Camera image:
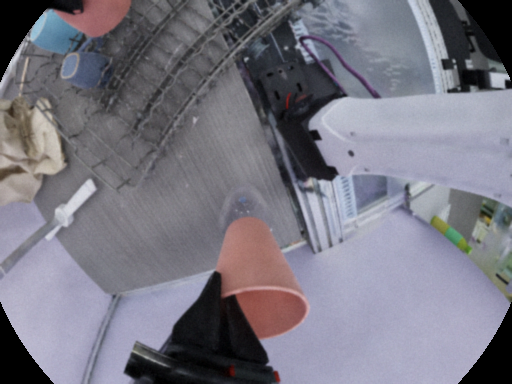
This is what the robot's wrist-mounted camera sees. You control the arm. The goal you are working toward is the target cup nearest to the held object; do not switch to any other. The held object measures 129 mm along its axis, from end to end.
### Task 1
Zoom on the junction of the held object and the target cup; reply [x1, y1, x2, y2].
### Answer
[140, 180, 330, 370]
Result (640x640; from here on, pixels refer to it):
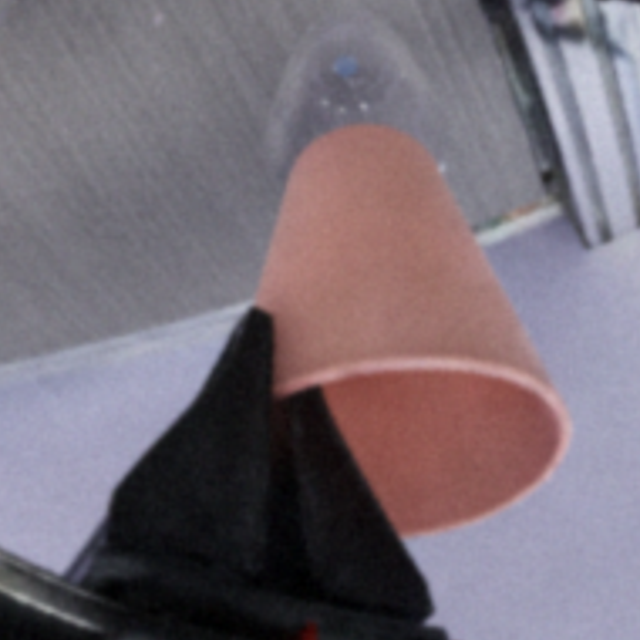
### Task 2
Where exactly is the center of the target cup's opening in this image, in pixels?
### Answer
(357, 149)
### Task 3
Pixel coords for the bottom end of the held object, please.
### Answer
(364, 187)
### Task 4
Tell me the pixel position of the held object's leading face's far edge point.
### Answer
(370, 245)
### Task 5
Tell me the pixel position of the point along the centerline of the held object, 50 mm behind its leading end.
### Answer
(374, 270)
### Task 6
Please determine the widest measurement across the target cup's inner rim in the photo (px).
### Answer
171 px
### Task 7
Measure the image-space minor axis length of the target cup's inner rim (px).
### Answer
140 px
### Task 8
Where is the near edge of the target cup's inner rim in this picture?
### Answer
(350, 73)
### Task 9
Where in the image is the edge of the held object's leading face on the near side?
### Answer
(357, 122)
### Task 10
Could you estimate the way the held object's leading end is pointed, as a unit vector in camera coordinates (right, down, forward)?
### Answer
[-0.10, -0.36, 0.93]
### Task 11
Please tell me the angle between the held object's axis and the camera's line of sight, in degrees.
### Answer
34 degrees
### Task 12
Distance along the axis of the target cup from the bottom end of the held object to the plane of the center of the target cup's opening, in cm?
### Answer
Hard to tell from this far: probably 2.90 to 5.90 cm. A closer look would help.
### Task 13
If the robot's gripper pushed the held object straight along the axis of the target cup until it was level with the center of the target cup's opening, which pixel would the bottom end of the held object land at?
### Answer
(359, 139)
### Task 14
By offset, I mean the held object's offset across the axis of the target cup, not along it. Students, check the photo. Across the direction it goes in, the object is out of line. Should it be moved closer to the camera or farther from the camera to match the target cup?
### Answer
Farther
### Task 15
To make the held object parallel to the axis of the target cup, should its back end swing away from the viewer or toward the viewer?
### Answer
away
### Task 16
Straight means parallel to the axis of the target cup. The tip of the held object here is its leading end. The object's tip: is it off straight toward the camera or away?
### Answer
Away, by 3°.
